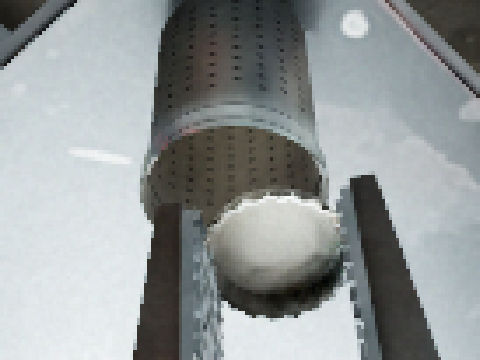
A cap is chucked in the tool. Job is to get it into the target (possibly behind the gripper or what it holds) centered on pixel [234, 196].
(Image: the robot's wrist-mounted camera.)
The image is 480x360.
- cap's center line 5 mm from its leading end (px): (277, 257)
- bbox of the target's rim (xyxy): [142, 125, 326, 259]
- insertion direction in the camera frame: [-0.07, -0.55, 0.83]
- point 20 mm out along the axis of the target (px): (236, 271)
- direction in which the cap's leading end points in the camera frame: [-0.07, -0.42, 0.90]
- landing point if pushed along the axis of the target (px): (272, 187)
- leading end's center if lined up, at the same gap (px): (235, 249)

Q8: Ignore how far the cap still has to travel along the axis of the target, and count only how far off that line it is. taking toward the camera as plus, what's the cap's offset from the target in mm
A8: +2 mm

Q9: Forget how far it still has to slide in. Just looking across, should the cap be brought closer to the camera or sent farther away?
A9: farther away

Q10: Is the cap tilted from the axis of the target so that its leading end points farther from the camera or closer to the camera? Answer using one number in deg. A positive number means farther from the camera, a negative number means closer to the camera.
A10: 8.4

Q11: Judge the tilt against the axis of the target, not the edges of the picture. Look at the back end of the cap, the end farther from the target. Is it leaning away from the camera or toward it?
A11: Toward it
